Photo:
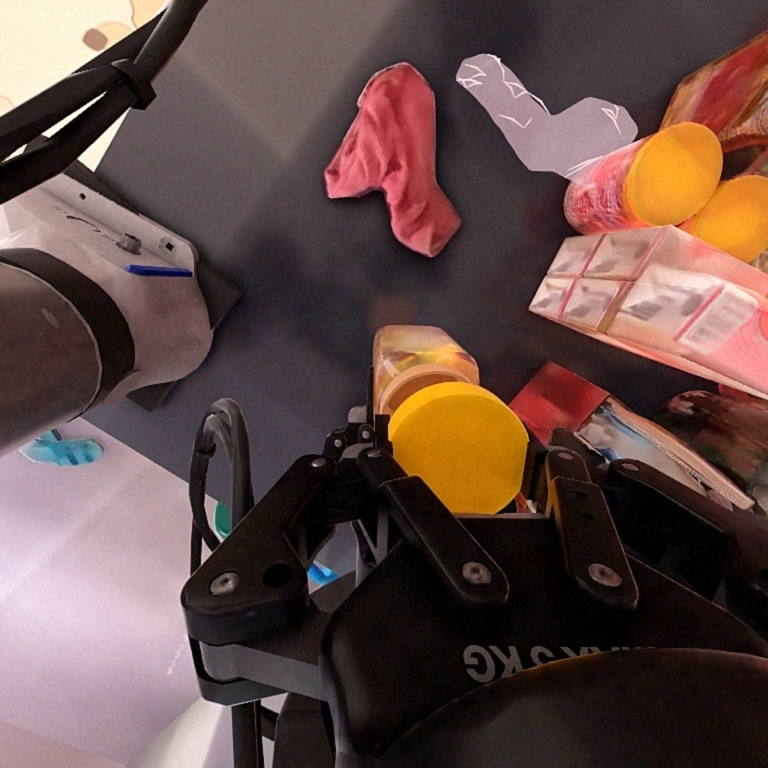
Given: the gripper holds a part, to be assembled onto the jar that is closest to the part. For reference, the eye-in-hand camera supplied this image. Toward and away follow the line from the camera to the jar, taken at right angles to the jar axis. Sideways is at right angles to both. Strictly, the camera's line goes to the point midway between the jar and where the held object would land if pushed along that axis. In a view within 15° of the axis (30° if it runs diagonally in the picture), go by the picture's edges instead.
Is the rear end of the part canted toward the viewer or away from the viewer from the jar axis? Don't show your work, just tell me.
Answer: toward
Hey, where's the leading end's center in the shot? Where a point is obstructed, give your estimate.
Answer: x=450, y=446
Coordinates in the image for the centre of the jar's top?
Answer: x=433, y=421
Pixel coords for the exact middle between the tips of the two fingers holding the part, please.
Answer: x=443, y=430
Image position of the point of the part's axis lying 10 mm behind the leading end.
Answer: x=455, y=456
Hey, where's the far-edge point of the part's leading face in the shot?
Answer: x=472, y=499
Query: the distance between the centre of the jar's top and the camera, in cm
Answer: 17.8 cm
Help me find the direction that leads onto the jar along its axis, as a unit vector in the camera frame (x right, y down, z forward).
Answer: [-0.04, -0.34, 0.94]
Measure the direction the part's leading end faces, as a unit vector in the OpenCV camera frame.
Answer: [-0.01, -0.28, 0.96]
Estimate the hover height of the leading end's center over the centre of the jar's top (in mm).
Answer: 25
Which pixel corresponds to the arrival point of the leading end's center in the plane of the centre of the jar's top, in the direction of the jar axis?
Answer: x=439, y=421
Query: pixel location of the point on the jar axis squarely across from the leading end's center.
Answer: x=443, y=446
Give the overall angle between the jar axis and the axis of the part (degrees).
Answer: 4.0
